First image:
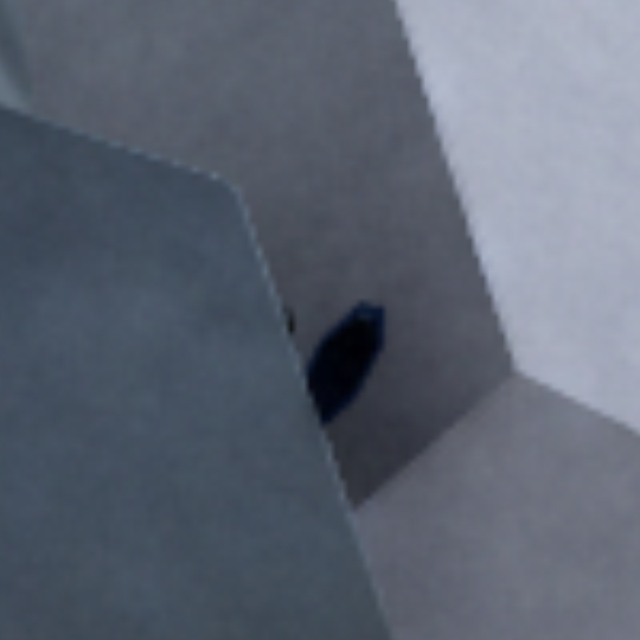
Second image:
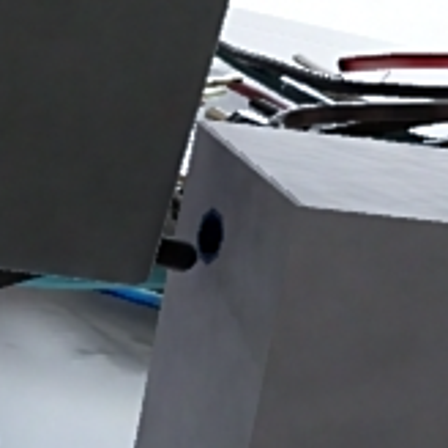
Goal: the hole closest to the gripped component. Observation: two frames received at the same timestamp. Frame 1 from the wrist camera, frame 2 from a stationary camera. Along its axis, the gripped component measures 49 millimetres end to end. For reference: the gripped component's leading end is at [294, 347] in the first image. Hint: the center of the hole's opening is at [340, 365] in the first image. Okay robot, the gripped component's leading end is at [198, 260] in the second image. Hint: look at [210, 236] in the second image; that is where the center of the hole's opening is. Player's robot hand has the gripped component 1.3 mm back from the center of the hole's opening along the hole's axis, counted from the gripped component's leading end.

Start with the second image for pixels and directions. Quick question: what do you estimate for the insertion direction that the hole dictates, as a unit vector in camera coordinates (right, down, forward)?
[0.96, 0.10, 0.27]
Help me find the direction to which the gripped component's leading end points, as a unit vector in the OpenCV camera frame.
[0.88, 0.23, 0.42]
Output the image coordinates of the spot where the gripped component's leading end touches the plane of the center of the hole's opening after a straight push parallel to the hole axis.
[211, 262]
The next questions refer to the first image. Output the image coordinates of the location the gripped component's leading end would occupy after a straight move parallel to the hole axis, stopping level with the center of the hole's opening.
[312, 356]
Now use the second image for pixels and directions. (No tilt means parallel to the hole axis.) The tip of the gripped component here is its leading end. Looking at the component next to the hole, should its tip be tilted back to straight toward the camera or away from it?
Its tip should be tilted back toward the camera.
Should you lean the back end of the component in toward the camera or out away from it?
away
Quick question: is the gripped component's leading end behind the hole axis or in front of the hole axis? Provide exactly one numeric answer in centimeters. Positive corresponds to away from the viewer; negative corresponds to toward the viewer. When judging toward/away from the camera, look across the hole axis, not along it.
-0.1
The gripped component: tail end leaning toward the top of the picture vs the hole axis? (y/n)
yes
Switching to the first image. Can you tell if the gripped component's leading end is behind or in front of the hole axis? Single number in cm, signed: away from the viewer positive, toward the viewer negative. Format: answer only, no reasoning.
0.3
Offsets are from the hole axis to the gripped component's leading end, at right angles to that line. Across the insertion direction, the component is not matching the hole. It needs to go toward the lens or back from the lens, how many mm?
Toward the lens, 3 mm.
